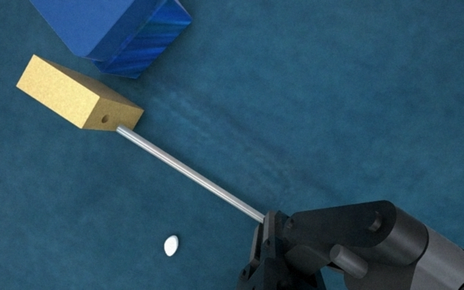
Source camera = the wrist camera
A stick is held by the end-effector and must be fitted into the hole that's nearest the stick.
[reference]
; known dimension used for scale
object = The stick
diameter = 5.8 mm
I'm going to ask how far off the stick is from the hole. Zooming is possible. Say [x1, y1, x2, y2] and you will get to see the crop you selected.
[90, 80, 190, 180]
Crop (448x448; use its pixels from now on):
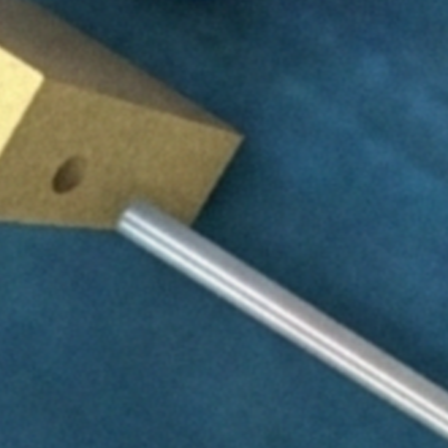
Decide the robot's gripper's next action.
Tilt the stick's back end 3° toward the viewer, pivoting on its leading end. Move the stick 1 mm toward the viewer. Then push it straight in.
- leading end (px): [128, 213]
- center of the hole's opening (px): [70, 174]
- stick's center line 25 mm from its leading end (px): [272, 304]
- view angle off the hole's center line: 59°
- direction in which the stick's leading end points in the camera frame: [-0.84, -0.54, 0.00]
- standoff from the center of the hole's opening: 10 mm
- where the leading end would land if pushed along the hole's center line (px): [73, 178]
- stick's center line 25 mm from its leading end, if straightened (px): [269, 304]
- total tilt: 3°
